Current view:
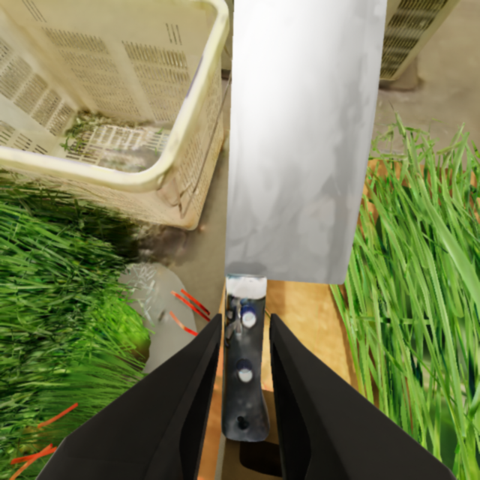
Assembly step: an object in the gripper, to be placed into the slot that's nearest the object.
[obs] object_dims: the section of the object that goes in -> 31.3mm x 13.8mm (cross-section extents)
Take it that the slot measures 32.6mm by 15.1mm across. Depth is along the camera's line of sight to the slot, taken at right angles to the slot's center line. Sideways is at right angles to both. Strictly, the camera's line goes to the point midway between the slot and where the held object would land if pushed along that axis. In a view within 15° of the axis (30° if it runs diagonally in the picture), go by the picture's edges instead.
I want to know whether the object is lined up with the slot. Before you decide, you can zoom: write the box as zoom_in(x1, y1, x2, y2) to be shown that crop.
zoom_in(130, 230, 380, 480)
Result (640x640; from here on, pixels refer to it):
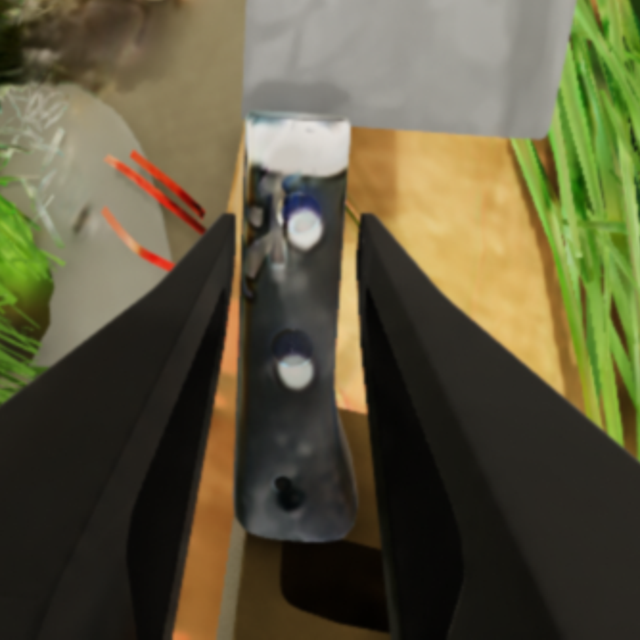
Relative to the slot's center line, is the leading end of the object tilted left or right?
Right
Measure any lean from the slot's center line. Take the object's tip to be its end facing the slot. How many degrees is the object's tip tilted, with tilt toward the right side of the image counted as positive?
3.6°
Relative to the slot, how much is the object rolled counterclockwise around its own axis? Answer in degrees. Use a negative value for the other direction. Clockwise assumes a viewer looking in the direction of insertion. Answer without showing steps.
1.9
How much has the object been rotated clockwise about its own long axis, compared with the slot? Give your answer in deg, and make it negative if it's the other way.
-1.9
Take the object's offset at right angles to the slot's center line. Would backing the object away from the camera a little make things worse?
Yes
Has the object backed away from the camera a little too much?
Yes
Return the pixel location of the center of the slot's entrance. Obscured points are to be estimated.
[350, 581]
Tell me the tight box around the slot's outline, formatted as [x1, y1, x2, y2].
[280, 530, 423, 635]
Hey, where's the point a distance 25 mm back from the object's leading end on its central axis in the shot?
[298, 432]
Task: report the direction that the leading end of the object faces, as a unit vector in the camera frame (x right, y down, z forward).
[-0.14, 0.98, 0.13]
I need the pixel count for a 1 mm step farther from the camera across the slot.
5.2
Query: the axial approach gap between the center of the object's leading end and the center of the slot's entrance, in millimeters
1.4
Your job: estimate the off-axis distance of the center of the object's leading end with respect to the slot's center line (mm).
17.7
